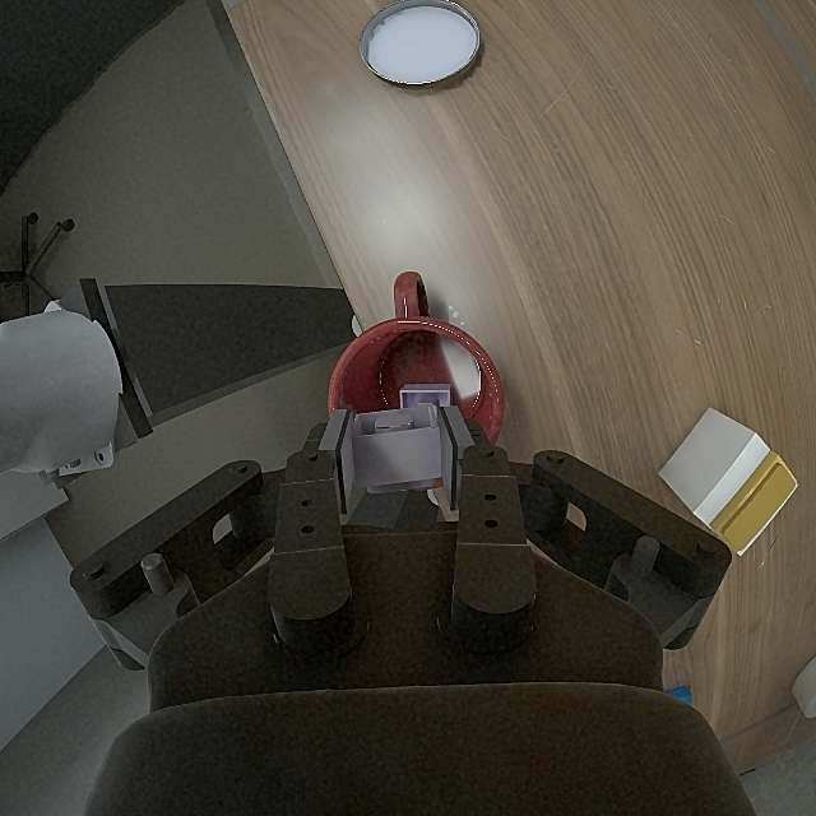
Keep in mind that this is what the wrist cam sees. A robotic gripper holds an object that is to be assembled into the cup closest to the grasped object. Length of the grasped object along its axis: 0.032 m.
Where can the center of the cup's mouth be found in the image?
(413, 408)

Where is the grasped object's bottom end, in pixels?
(396, 431)

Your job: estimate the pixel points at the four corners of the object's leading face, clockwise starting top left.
(356, 414), (431, 404), (436, 447), (363, 456)

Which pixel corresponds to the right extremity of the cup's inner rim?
(494, 411)

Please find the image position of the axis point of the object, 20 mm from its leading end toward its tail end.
(397, 447)

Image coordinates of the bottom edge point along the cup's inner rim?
(412, 482)

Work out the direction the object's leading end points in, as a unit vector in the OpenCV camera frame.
[-0.04, -0.25, 0.97]

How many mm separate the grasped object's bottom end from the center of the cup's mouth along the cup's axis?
37.6 mm

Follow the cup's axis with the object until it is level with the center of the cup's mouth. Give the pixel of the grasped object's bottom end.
(411, 408)

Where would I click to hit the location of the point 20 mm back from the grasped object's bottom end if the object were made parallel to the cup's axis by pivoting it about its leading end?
(386, 446)

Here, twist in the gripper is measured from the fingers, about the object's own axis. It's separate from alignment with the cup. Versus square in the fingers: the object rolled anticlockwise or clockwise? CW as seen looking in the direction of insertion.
anticlockwise

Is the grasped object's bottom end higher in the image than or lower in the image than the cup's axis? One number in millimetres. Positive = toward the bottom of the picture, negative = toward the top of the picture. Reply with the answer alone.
0.3

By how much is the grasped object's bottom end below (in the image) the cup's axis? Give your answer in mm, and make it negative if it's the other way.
0.3

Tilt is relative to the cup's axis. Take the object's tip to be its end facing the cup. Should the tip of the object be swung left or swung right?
It should be swung right.

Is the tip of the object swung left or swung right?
It's swung left.
